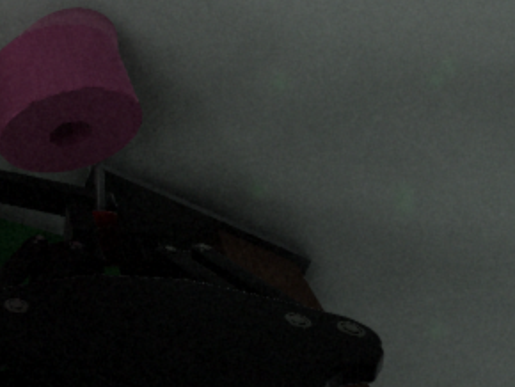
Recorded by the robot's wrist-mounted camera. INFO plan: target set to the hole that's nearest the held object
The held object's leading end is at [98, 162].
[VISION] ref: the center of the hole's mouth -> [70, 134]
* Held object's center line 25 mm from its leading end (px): [101, 238]
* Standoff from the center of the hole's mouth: 13 mm
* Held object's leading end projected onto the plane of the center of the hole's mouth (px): [88, 129]
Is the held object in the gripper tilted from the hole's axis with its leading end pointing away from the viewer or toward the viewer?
Toward
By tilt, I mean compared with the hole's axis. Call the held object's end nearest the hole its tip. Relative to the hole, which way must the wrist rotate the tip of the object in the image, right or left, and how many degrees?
Left, 15 degrees
